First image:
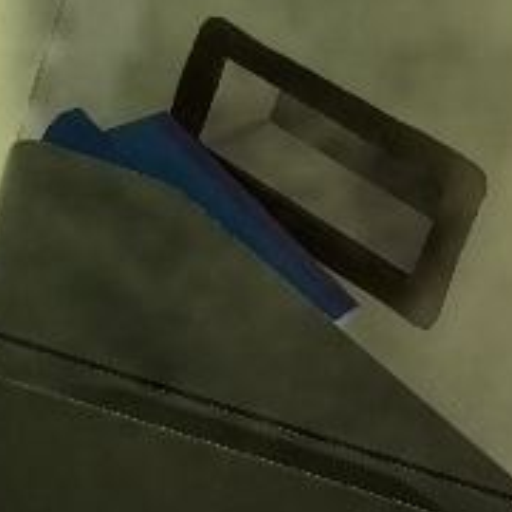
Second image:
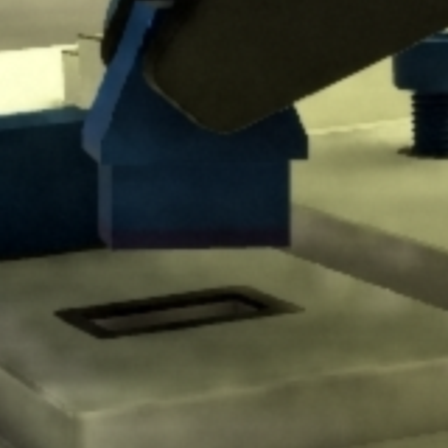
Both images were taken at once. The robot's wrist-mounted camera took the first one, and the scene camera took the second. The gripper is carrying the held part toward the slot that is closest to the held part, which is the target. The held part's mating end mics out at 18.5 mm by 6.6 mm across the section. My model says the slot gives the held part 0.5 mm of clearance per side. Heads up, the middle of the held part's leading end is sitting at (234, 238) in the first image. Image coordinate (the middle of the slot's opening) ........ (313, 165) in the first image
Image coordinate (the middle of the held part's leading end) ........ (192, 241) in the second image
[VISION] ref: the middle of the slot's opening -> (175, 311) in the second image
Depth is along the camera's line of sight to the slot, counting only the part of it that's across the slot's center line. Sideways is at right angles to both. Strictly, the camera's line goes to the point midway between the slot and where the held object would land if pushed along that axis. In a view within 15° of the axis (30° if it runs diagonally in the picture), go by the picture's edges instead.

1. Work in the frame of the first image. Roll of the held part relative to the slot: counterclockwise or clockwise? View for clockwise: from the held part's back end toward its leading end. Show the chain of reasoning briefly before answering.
Across its leading end, its midline runs from (141, 143) to (333, 340)
Matched to the slot, that would run from (127, 171) to (350, 311)
So it's rolled about 15° clockwise
Answer: Clockwise
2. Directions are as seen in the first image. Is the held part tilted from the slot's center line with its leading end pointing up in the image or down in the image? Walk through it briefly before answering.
Leading end at (234, 238)
10 mm back along its center line: (151, 278)
If it were straight, that would be at (147, 271)
The difference has a component of 7.5 px down in the image
At about 16.35 px/mm, that's 7.5 / 16.35 = 0.5 mm
Its back end leans asin(0.5 / 10) = 3° that way, so its leading end points up in the image
Answer: Up
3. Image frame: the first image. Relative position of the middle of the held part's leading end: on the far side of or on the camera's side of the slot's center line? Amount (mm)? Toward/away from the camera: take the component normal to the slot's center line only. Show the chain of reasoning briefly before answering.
The first image: leading end at (234, 238), slot at (313, 165)
The second image: leading end at (192, 241), slot at (175, 311)
Let g be the gap along the axis, d the offset away from the first image's camera, and s the offset downward in the first image
s ≈ 2.9 mm
In the first image it looks 6.5 mm out along the axis: 0.54 g + 0.84 d - 0.02 s = 6.5
In the second image it looks 7.4 mm out along the axis: 0.96 g - 0.26 d - 0.07 s = 7.4
Solving: g = 8.5 mm, d = 2.3 mm
Answer: 2.3 mm to the far side
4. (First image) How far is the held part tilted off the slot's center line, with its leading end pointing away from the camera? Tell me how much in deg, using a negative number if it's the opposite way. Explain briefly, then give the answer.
Leading end at (234, 238)
10 mm back along its center line: (151, 278)
If it were straight, that would be at (147, 271)
The difference has a component of 1.0 px towards the camera
At about 12.53 px/mm, that's 1.0 / 12.53 = 0.1 mm
Its back end leans asin(0.1 / 10) = 1° that way, so its leading end points away from the camera
Answer: +1
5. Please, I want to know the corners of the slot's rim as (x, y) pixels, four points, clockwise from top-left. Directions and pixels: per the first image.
(222, 54), (448, 187), (409, 283), (190, 144)
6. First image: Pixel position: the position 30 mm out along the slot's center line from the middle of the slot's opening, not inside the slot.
(44, 255)
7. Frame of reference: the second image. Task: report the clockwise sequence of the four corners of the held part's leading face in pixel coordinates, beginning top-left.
(98, 235), (270, 232), (290, 247), (111, 250)
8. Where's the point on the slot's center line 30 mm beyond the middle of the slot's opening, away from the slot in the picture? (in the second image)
(160, 41)
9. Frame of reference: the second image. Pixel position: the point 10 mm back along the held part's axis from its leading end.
(192, 150)
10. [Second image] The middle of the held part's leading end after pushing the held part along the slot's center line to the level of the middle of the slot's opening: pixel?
(196, 318)
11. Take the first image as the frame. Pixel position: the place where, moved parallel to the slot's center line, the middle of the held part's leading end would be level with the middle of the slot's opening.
(301, 213)
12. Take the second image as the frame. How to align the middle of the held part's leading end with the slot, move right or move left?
Left
